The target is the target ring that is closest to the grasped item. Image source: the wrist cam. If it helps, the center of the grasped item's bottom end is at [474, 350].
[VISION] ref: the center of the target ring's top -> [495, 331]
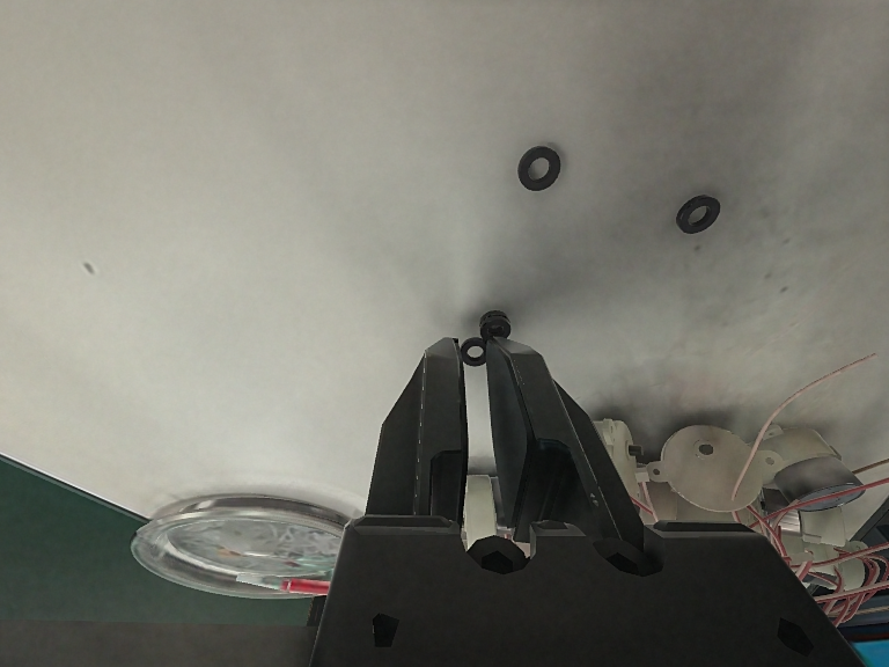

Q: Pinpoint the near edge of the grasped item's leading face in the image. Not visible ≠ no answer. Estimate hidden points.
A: [472, 336]

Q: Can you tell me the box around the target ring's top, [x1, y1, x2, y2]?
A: [480, 319, 511, 343]

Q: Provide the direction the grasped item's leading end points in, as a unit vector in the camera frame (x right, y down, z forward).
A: [0.01, -0.45, 0.89]

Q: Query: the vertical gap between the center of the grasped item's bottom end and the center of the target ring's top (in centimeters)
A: 0.23 cm

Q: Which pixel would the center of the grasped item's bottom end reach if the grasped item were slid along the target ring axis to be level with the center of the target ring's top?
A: [474, 345]

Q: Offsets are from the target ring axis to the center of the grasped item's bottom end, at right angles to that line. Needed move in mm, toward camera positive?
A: 4.1 mm

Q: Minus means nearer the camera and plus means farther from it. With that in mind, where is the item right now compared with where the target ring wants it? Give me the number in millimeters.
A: +4.1 mm

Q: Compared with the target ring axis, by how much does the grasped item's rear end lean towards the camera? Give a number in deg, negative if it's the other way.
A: +14

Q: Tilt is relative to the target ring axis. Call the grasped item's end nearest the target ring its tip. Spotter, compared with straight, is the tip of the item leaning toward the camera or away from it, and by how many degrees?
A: Away from the camera, 14°
